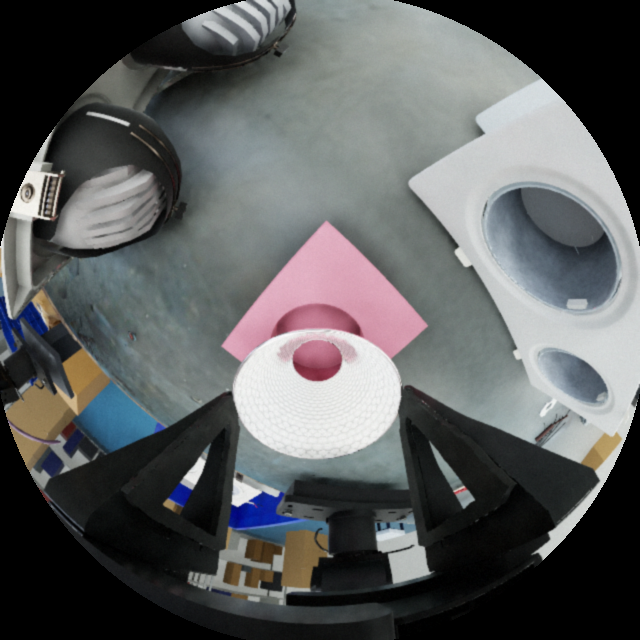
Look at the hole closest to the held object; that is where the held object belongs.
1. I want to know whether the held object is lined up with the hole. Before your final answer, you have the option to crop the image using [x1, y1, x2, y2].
[200, 280, 380, 460]
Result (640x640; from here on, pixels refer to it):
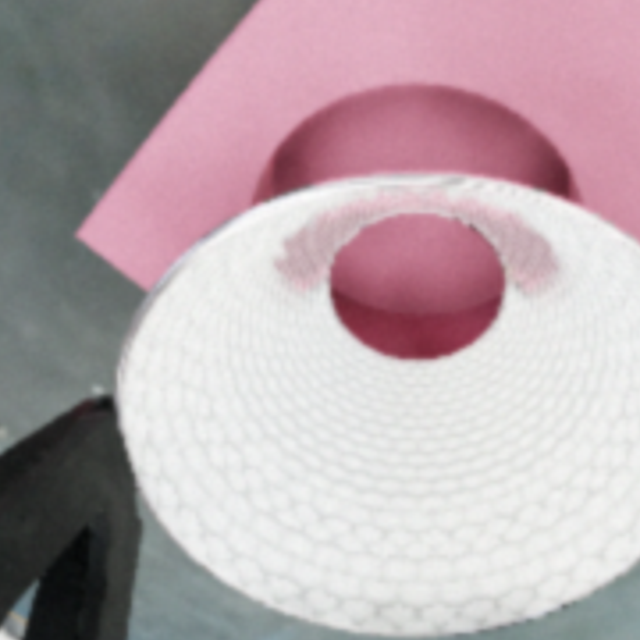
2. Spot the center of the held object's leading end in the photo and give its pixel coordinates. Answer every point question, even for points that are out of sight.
(417, 288)
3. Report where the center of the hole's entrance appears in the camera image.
(416, 244)
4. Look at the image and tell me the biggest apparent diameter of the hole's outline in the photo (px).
336 px
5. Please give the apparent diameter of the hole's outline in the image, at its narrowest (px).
290 px
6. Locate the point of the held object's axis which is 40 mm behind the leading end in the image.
(417, 457)
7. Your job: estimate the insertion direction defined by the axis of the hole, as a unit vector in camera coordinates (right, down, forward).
[0.02, -0.40, 0.92]
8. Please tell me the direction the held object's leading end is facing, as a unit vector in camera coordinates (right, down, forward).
[-0.01, -0.34, 0.94]
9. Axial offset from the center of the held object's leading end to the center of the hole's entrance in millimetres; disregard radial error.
2.8 mm
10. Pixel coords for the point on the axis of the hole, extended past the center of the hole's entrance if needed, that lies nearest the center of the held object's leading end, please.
(416, 253)
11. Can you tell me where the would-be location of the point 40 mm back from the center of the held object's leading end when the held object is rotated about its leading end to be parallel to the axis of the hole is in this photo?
(407, 472)
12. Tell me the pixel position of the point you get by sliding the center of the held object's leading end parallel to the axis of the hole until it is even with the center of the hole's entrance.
(417, 279)
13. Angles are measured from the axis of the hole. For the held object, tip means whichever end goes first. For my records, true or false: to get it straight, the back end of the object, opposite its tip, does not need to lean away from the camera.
False
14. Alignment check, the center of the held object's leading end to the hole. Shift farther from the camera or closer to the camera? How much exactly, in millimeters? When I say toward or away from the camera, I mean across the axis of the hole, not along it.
Closer, 6.6 mm
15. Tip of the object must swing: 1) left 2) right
2
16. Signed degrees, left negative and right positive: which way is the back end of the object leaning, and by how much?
+2°
